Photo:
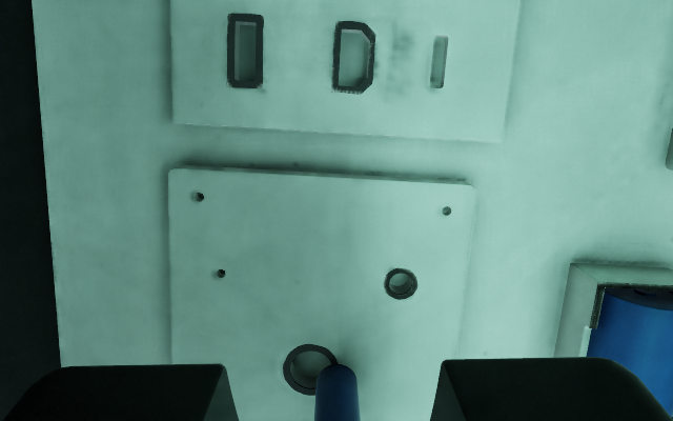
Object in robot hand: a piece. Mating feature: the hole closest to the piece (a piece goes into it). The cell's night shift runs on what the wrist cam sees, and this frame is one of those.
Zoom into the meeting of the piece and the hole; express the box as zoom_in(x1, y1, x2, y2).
zoom_in(270, 281, 410, 421)
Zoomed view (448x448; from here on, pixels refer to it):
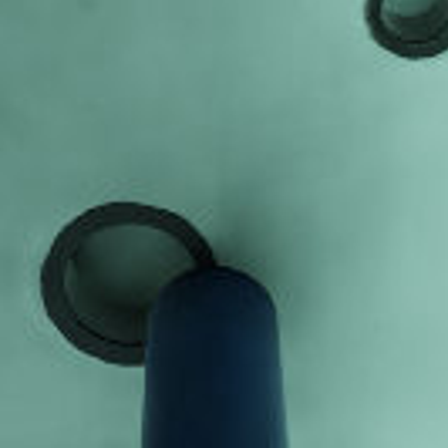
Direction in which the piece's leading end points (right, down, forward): [-0.01, -0.20, 0.98]
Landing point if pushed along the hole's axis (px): (213, 315)
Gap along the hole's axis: 2 mm
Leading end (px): (213, 322)
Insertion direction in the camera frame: [-0.01, -0.22, 0.97]
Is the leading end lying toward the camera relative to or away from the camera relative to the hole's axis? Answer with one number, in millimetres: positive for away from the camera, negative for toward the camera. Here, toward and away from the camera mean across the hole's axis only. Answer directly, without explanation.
+4
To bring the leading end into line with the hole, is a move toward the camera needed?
Yes
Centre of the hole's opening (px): (131, 285)
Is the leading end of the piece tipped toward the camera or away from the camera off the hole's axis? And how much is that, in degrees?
1.3° away
